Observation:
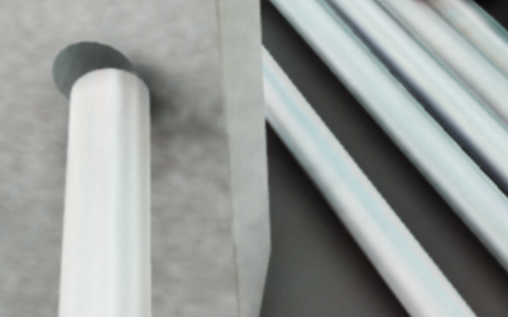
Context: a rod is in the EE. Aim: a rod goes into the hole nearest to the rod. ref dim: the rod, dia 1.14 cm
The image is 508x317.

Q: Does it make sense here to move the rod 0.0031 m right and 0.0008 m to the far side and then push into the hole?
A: No. That move goes the wrong way. Swing the rod's rear end 13.1° left and 3.9° to the near side, pivoting on its leading end. Move the rod 0.0031 m left and 0.0008 m to the far side. Then push it straight in.

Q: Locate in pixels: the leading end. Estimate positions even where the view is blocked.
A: (109, 95)

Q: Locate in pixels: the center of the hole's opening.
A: (94, 77)

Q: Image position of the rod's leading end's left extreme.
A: (71, 88)

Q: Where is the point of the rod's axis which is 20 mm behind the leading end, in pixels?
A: (107, 201)

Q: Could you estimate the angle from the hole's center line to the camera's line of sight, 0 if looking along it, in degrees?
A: 39.6

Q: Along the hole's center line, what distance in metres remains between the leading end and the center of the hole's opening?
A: 0.0037 m

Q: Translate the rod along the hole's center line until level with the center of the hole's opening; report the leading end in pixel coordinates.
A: (115, 80)
